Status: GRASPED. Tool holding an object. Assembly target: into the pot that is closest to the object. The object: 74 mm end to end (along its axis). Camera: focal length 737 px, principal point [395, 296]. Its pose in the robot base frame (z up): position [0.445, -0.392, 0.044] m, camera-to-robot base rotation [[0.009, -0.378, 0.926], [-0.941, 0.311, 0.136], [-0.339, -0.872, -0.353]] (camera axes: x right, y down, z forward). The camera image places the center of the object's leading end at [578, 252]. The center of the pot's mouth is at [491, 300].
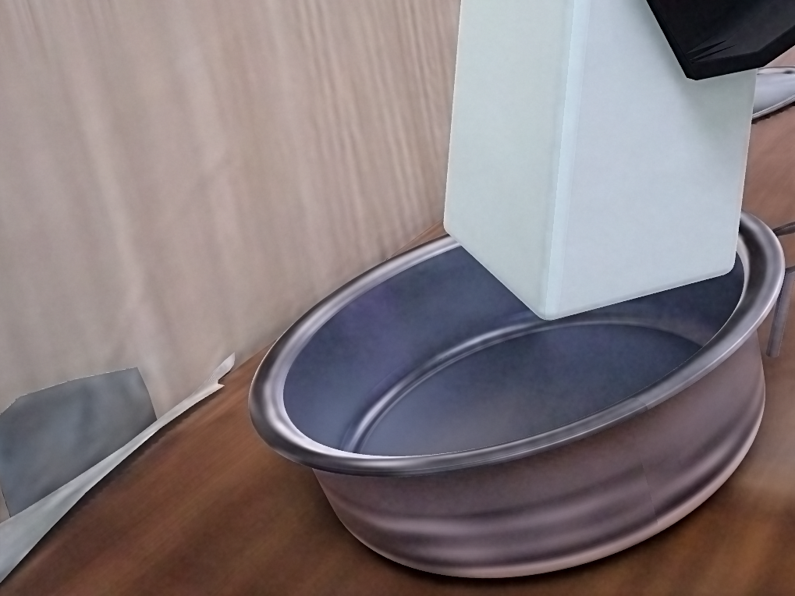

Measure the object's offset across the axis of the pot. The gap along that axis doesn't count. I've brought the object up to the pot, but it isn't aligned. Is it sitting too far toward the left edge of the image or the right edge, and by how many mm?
The right edge, 16.8 mm
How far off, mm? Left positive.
-16.8 mm
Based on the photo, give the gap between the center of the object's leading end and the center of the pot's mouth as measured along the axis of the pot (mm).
11.2 mm
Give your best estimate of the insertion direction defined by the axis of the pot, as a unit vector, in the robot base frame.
[0.00, 0.00, -1.00]
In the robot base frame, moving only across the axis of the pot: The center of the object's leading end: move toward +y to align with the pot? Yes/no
Yes
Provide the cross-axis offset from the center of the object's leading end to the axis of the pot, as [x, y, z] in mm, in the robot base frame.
[18.3, 16.0, 0.0]
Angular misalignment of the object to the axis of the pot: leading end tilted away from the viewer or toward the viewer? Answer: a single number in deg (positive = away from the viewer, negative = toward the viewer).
+8
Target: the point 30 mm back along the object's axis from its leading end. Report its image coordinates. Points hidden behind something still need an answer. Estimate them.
[596, 63]
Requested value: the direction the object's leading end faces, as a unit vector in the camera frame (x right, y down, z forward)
[0.04, 0.86, 0.51]
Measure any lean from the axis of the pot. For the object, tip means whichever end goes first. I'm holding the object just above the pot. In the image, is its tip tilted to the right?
No
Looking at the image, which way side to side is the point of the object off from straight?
Left
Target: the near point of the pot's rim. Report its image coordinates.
[514, 438]
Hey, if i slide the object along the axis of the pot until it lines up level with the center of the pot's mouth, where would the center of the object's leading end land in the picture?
[594, 312]
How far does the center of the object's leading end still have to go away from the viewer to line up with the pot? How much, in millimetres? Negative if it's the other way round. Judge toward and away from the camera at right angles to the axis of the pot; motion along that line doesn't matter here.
+17.5
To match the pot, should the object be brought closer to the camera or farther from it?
Farther
